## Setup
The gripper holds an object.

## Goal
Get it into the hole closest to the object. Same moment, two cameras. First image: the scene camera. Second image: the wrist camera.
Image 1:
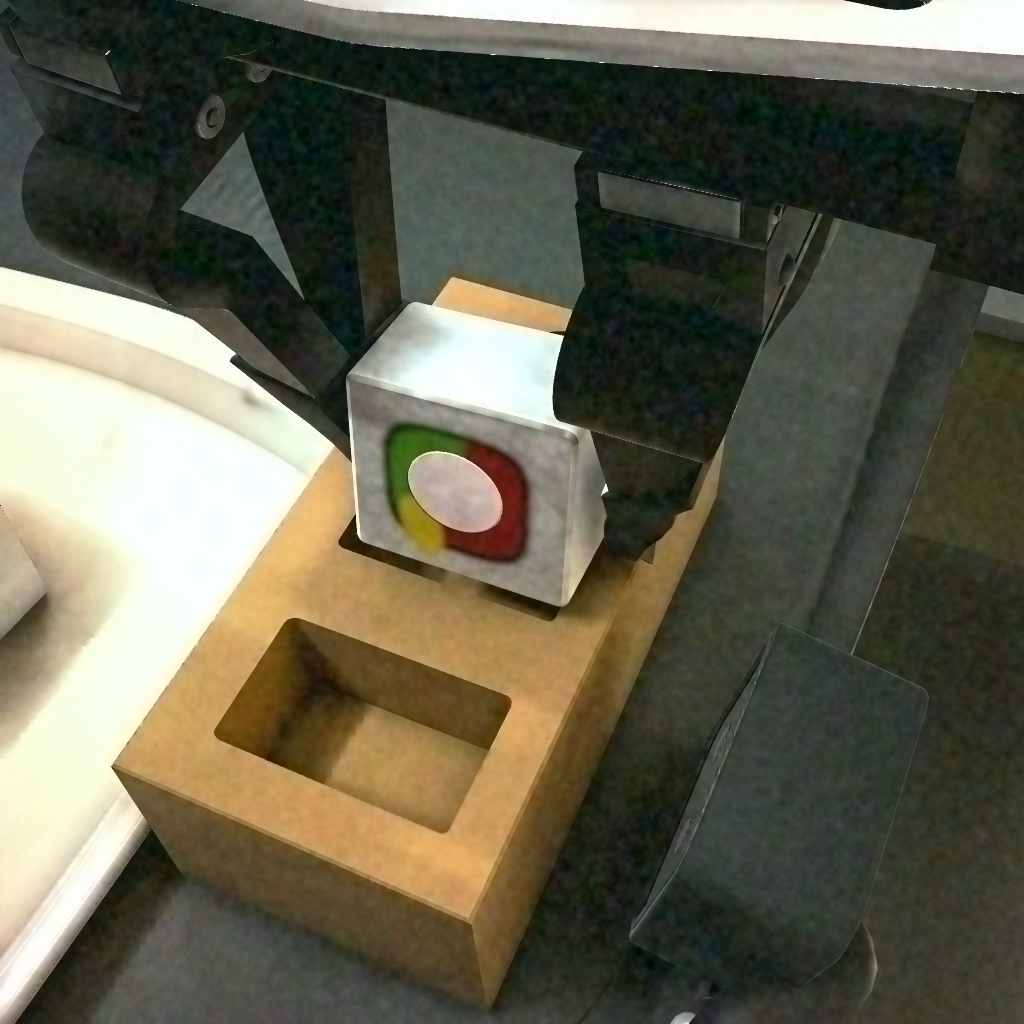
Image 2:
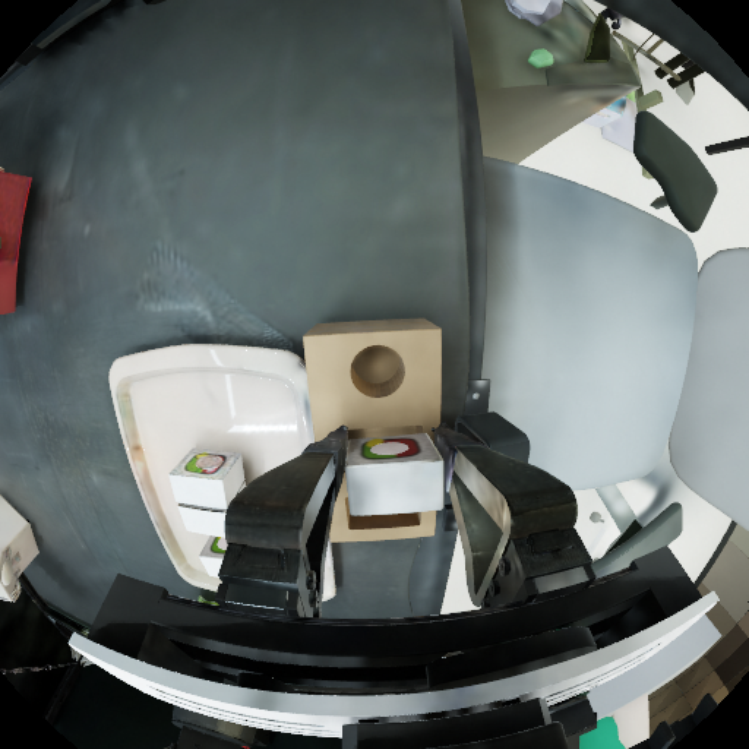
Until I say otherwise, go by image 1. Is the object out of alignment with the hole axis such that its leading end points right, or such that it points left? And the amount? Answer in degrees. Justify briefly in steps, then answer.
Leading end at (484, 534)
30 mm back along its center line: (485, 393)
If it were straight, that would be at (473, 413)
The difference has a component of 14.6 px right
At about 6.69 px/mm, that's 14.6 / 6.69 = 2.2 mm
Its back end leans asin(2.2 / 30) = 4° that way, so its leading end points left
=> 4 deg left

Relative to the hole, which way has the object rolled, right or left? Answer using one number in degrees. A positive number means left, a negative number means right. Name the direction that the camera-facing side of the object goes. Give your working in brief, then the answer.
Across its leading end, its midline runs from (385, 503) to (589, 568)
Matched to the hole, that would run from (386, 502) to (589, 569)
So it's rolled about 1° right
=> -1

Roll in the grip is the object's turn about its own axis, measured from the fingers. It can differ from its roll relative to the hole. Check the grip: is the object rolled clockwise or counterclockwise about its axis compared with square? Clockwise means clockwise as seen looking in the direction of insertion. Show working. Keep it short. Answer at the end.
Across its leading end, its midline runs from (385, 503) to (589, 568)
Square in the fingers, that would run from (388, 499) to (586, 573)
So it's rolled about 4° counterclockwise
=> Counterclockwise

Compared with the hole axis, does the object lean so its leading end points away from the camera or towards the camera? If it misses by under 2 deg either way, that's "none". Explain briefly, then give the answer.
If it were straight, the object would be seen about 37° from end-on
It's seen about 45° from end-on
Its back end leans 45 - 37 = 8° away from the camera, so its leading end points towards the camera
=> Towards

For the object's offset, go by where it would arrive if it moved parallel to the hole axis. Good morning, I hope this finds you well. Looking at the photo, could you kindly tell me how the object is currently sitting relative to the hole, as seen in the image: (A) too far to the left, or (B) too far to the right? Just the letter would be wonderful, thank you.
B

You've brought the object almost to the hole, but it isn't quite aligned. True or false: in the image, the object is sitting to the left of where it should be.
False

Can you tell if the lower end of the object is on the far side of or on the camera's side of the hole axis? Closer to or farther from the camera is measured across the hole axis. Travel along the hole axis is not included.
Camera's side

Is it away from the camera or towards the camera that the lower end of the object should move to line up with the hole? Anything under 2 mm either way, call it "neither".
Away

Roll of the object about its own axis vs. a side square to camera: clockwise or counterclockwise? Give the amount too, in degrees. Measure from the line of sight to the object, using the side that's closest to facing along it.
24 deg clockwise

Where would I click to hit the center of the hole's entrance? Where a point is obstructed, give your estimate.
(471, 529)

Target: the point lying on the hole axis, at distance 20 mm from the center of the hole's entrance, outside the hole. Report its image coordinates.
(463, 453)

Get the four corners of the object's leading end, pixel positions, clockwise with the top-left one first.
(412, 466), (611, 526), (566, 612), (355, 543)

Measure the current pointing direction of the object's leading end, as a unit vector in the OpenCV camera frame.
[-0.02, 0.72, 0.69]

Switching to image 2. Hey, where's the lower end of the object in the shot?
(389, 456)

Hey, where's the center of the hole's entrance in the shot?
(381, 450)

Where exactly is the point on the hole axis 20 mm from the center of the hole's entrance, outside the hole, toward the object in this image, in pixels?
(383, 472)

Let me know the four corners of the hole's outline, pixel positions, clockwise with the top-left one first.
(337, 429), (422, 424), (422, 468), (341, 473)

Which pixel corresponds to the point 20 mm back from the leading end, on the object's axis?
(392, 473)

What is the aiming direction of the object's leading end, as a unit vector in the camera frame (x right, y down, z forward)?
[-0.02, -0.12, 0.99]

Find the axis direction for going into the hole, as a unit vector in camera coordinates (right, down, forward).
[-0.03, -0.27, 0.96]

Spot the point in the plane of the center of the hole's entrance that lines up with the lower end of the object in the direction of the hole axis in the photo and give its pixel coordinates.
(388, 453)

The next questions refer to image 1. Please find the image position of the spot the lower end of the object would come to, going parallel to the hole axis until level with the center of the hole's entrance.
(485, 544)
